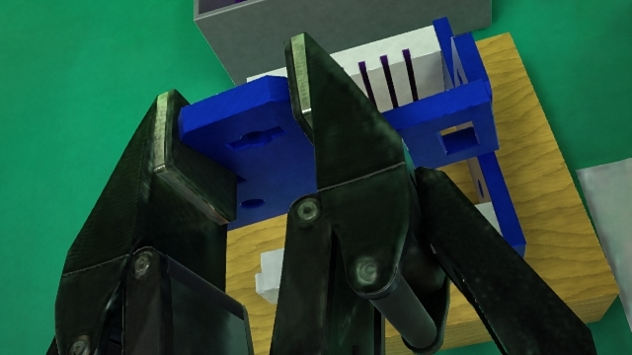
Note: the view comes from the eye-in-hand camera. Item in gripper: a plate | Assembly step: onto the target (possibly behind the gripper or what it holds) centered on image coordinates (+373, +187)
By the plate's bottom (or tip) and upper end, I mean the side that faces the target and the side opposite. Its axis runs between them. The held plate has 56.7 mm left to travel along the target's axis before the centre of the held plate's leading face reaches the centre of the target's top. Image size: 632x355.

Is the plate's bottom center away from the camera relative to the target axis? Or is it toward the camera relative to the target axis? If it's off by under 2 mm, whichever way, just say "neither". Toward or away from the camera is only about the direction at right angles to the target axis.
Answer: Toward

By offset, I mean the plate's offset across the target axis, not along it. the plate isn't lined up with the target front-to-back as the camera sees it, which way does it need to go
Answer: back, away from the camera

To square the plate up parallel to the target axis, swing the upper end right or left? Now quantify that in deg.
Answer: 9 deg right

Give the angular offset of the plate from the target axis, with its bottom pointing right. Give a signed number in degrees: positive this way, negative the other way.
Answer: 9

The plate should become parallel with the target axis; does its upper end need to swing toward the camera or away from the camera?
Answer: Away

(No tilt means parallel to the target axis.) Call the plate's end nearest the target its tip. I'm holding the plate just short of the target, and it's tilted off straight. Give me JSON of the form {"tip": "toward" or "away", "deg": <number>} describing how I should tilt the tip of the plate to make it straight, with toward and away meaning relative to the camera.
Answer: {"tip": "toward", "deg": 8}

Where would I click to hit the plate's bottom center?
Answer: [333, 190]

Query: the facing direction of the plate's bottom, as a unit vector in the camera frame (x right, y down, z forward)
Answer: [0.36, 0.29, 0.89]

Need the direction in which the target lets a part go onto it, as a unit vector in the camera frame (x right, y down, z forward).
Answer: [0.27, 0.47, 0.84]

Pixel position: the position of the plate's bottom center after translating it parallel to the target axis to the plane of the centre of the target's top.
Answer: [368, 253]

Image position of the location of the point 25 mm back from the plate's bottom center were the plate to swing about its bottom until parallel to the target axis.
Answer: [311, 149]

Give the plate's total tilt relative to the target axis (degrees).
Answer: 12
